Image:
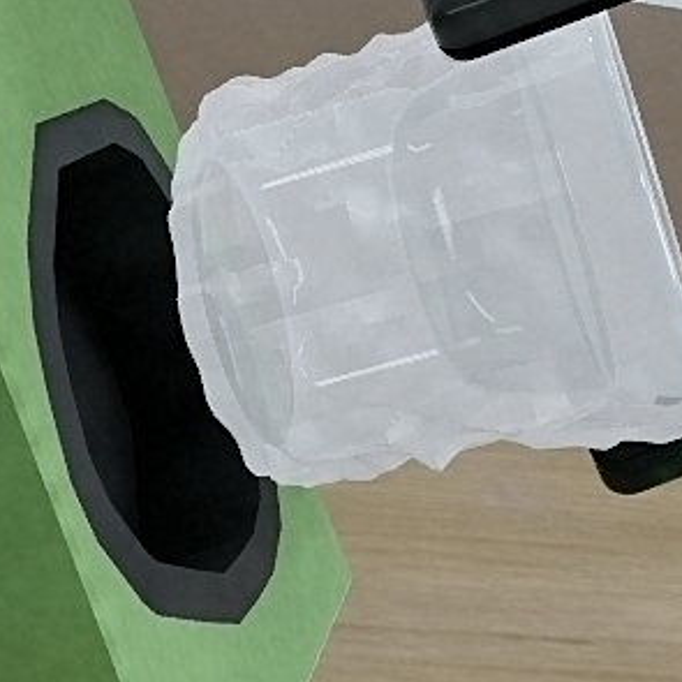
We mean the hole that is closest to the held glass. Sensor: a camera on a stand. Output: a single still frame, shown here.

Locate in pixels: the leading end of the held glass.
(233, 290)
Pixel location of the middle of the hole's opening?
(158, 355)
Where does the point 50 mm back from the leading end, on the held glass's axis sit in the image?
(606, 189)
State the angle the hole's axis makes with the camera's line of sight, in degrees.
70°
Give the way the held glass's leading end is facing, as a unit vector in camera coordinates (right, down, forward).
[-0.95, 0.29, 0.16]
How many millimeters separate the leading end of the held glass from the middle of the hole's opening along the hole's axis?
9.6 mm
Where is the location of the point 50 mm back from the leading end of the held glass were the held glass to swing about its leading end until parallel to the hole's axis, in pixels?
(595, 158)
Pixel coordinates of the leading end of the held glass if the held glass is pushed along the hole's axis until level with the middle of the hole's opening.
(167, 314)
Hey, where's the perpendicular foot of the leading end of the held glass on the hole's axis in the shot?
(227, 330)
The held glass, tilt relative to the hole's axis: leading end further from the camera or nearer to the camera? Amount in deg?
nearer, 2°
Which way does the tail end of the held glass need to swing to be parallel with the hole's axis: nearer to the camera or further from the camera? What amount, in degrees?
nearer, 2°
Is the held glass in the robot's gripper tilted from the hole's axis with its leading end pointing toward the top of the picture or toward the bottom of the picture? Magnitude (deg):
up, 5°
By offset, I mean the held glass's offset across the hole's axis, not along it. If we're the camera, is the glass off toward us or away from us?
away from us
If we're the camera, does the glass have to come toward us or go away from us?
toward us
